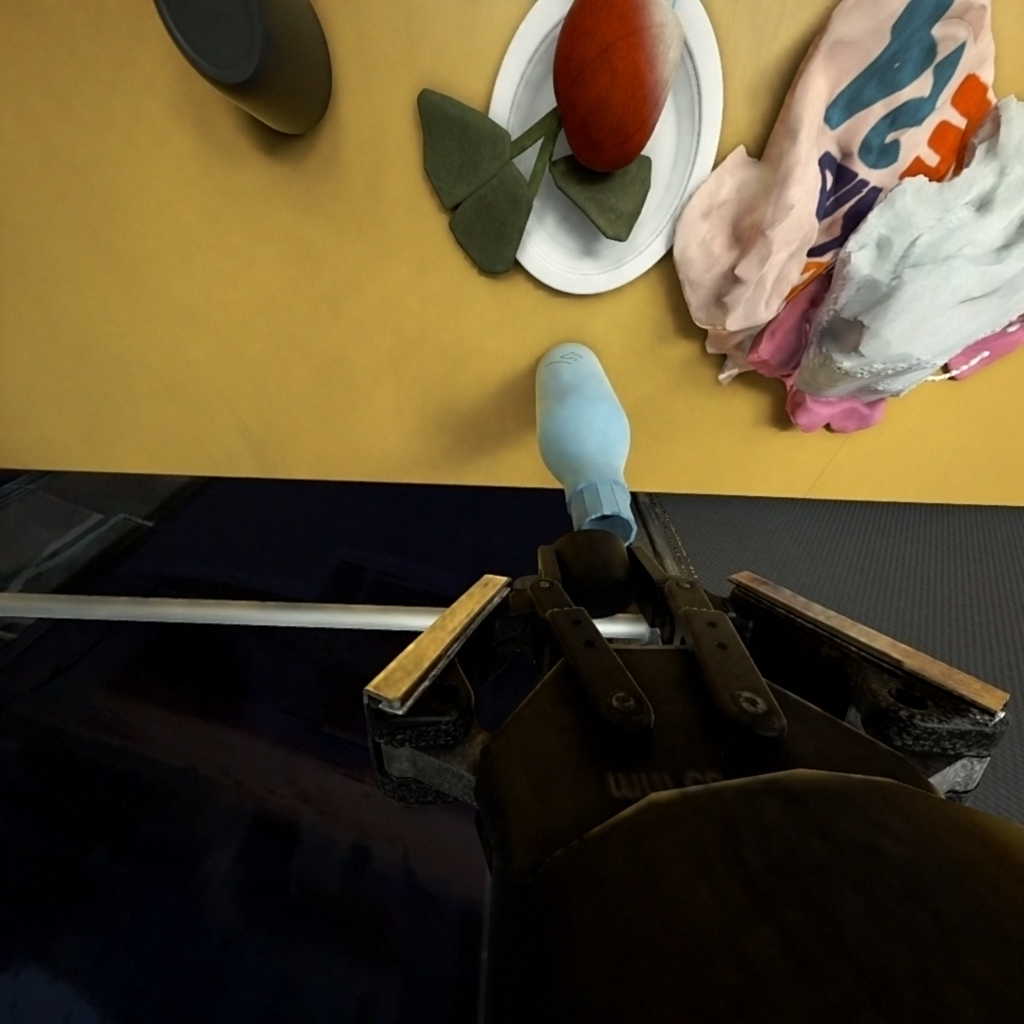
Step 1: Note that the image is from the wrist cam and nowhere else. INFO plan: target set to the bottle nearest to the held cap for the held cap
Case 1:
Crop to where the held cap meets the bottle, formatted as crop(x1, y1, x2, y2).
crop(520, 490, 680, 650)
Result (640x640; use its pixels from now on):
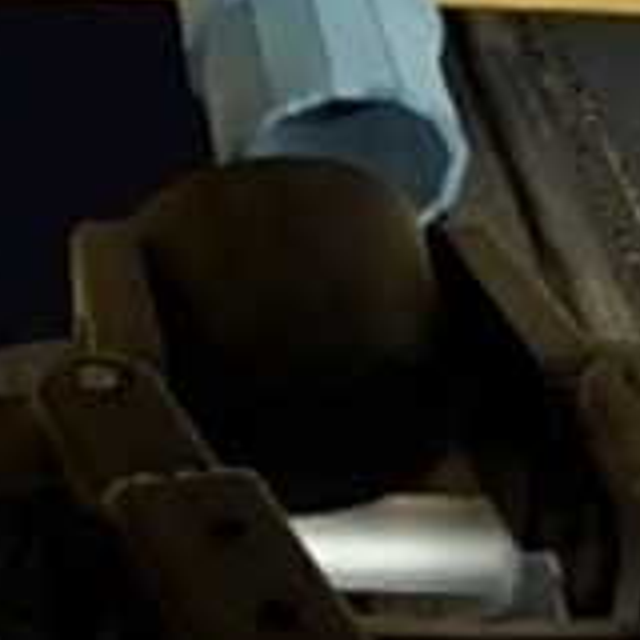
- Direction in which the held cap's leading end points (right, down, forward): [0.02, -0.70, 0.71]
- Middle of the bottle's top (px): (344, 175)
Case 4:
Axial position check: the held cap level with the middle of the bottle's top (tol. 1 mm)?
No
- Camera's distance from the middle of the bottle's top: 18.8 cm
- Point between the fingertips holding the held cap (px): (268, 289)
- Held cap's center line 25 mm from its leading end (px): (297, 427)
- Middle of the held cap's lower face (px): (267, 253)
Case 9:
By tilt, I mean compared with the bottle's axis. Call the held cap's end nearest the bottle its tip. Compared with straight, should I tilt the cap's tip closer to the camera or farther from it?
Farther from the camera.
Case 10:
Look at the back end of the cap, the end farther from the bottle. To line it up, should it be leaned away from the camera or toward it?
Toward it
